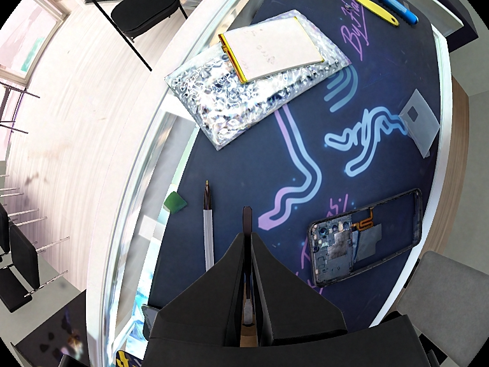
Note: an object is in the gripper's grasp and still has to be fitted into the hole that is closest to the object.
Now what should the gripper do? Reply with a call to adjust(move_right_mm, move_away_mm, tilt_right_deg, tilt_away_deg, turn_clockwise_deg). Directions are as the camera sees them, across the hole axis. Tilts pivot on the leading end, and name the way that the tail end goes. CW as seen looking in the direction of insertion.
adjust(0.1, -0.2, 0, 1, 0)
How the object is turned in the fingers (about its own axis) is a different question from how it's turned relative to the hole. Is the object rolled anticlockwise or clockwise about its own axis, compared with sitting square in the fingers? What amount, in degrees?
Unclear from this view: probably between 6 degrees anticlockwise and 49 degrees anticlockwise. I'd look again from closer, or from another side.
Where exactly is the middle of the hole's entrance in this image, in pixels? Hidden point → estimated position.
(248, 324)
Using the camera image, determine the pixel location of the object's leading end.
(248, 324)
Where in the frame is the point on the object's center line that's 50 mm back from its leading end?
(247, 267)
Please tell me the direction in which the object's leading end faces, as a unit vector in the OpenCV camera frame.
[0.01, 1.00, 0.06]
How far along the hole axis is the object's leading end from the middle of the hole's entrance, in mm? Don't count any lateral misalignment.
0.1 mm
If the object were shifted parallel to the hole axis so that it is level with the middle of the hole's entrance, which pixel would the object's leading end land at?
(248, 324)
